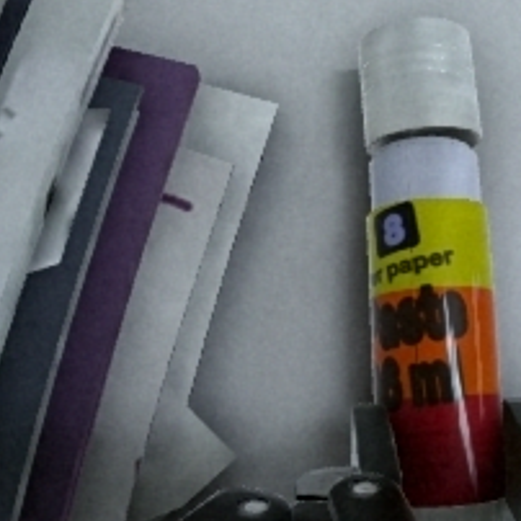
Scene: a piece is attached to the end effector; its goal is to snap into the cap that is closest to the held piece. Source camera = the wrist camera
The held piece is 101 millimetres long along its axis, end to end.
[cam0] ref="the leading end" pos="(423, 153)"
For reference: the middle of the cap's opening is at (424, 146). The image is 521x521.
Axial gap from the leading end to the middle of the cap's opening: 1.3 mm
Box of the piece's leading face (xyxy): [374, 134, 471, 169]
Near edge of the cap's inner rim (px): (422, 128)
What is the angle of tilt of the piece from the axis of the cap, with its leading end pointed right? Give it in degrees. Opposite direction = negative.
1
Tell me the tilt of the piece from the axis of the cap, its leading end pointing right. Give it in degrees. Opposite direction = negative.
1
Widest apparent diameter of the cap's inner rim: 109 px
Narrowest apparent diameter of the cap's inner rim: 33 px
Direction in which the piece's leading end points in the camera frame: [-0.03, -0.92, 0.39]
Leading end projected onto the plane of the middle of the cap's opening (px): (422, 148)
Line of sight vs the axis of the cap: 72 degrees
